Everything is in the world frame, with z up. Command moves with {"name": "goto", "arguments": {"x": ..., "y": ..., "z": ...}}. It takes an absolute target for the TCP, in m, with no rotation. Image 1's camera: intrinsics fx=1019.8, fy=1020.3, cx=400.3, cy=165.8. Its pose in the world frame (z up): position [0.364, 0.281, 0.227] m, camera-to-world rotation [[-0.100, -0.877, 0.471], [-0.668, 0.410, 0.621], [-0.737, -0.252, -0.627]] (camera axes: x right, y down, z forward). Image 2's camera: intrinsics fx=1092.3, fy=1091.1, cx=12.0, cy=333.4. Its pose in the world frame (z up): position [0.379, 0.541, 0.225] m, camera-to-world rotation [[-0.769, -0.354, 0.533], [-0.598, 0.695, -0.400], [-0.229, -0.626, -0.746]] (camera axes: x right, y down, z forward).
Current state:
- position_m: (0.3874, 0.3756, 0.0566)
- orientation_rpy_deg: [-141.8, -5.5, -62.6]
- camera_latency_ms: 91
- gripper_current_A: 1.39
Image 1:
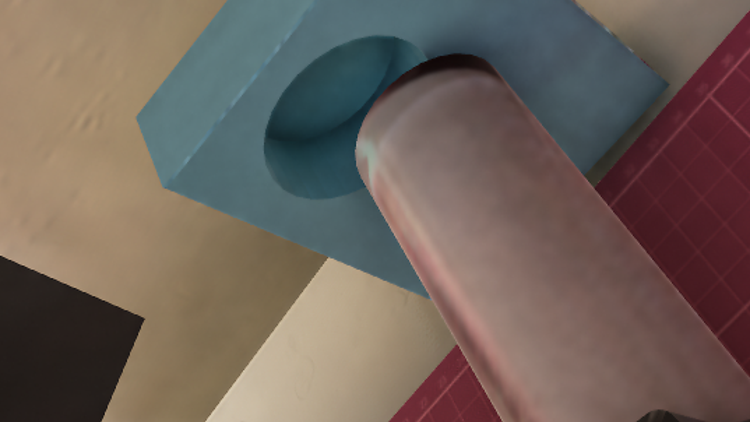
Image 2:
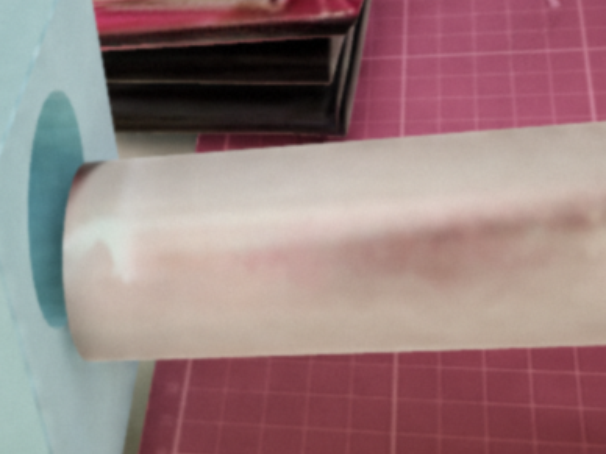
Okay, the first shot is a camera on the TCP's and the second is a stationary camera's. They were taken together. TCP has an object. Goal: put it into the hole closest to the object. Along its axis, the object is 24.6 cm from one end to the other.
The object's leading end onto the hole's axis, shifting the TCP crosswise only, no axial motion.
{"name": "goto", "arguments": {"x": 0.3845, "y": 0.3811, "z": 0.0779}}
